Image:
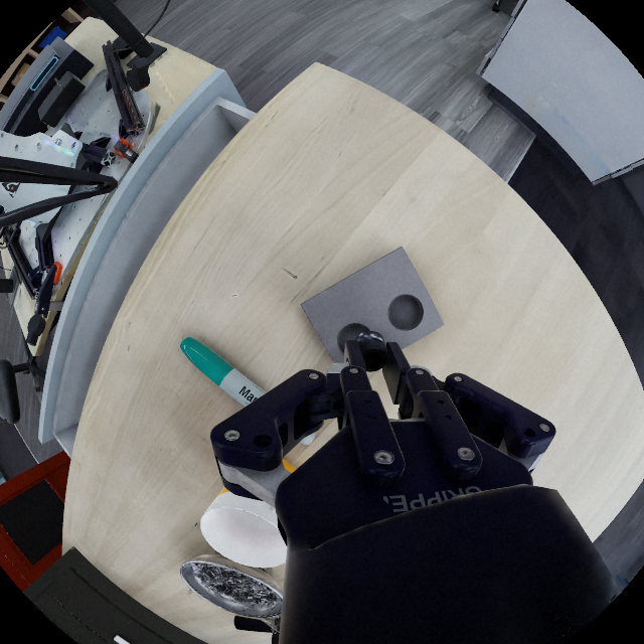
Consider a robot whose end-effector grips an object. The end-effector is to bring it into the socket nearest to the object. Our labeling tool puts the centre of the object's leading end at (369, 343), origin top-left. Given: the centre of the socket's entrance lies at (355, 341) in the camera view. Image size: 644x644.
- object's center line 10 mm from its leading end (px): (370, 353)

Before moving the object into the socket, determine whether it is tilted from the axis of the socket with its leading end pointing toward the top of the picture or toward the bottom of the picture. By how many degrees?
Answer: 27° up

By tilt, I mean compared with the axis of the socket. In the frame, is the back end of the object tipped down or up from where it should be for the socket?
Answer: down
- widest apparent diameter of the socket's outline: 37 px
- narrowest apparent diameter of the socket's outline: 36 px

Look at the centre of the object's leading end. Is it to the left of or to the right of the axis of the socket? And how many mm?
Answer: 8.6 mm right

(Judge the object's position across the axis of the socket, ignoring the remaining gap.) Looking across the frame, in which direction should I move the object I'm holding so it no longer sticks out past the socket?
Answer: To the left.

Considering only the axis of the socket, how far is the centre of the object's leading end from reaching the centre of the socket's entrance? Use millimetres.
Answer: Can't tell exactly from nearly end-on: roughly 0 to 21 mm. A look from the side would settle it.
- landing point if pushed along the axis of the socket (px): (367, 340)

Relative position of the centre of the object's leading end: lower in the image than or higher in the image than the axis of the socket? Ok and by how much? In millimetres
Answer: 1.0 mm higher
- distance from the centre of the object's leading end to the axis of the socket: 8.7 mm
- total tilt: 28°
